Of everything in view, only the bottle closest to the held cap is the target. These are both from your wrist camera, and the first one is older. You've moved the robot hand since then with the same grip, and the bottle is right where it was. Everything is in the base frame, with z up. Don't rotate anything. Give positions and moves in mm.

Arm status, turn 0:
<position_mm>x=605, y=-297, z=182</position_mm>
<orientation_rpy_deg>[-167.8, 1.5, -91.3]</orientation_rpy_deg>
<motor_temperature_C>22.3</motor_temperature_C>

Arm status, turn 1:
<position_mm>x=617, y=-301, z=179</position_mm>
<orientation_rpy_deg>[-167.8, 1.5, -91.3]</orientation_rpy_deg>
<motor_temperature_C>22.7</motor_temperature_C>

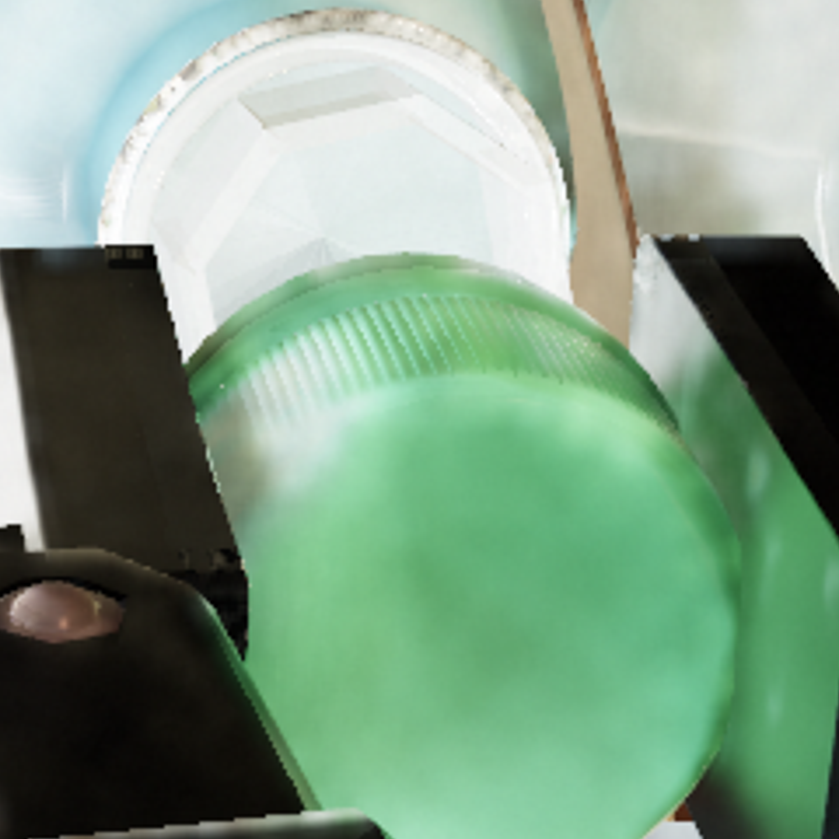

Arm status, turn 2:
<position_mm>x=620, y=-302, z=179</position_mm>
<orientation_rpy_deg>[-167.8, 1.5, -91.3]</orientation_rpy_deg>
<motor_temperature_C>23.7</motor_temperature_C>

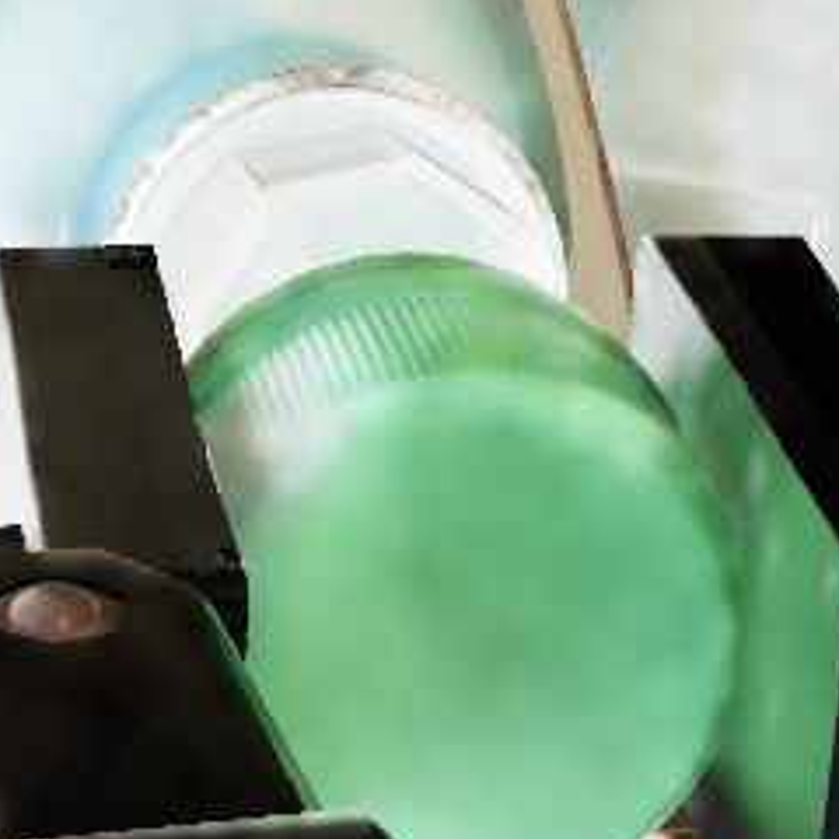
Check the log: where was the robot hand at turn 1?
x=617, y=-301, z=179
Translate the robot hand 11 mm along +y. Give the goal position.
x=620, y=-291, z=179
